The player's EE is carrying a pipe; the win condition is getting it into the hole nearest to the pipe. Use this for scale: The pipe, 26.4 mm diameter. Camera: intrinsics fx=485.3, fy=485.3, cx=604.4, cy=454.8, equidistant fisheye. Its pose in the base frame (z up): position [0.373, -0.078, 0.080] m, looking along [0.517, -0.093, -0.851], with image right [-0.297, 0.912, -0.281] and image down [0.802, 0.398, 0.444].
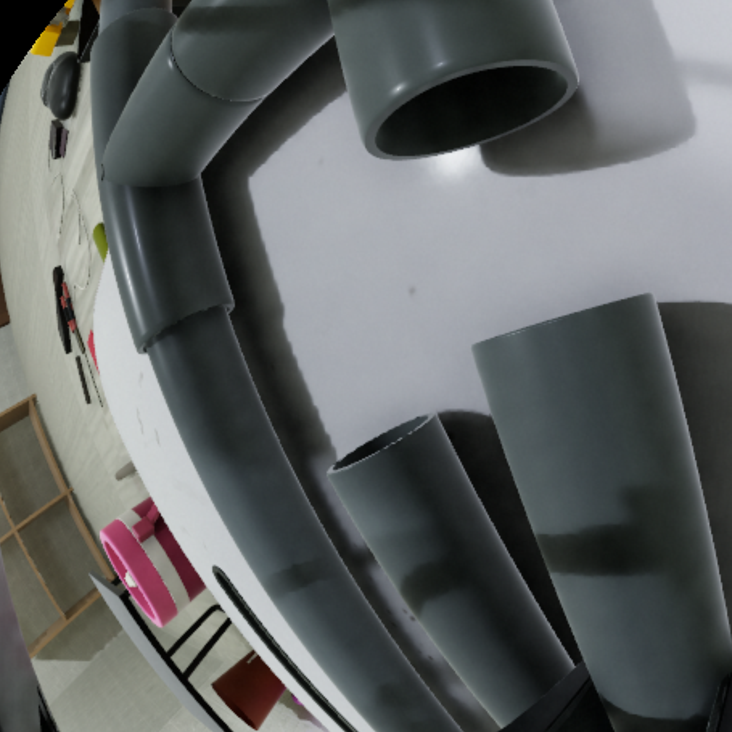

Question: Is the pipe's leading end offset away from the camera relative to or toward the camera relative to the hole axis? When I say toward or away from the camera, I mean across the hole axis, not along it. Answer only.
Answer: Toward
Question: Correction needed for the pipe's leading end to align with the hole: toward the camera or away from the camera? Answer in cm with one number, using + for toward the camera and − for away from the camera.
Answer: -0.29
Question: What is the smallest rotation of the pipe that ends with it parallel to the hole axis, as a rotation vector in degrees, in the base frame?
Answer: [-3, 4, -1]
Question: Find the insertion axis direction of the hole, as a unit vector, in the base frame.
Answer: [-0.82, -0.58, 0.00]
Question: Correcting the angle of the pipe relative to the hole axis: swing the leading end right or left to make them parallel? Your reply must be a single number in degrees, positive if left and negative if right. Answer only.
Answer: 1
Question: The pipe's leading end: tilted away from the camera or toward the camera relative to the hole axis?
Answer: Away
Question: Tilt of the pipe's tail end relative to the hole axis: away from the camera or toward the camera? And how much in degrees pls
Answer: Toward, 5°
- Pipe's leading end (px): [560, 316]
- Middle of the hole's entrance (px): [471, 113]
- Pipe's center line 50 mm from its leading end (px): [647, 611]
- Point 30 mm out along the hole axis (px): [531, 301]
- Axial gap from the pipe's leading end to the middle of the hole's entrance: 3.32 cm
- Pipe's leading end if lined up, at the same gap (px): [538, 322]
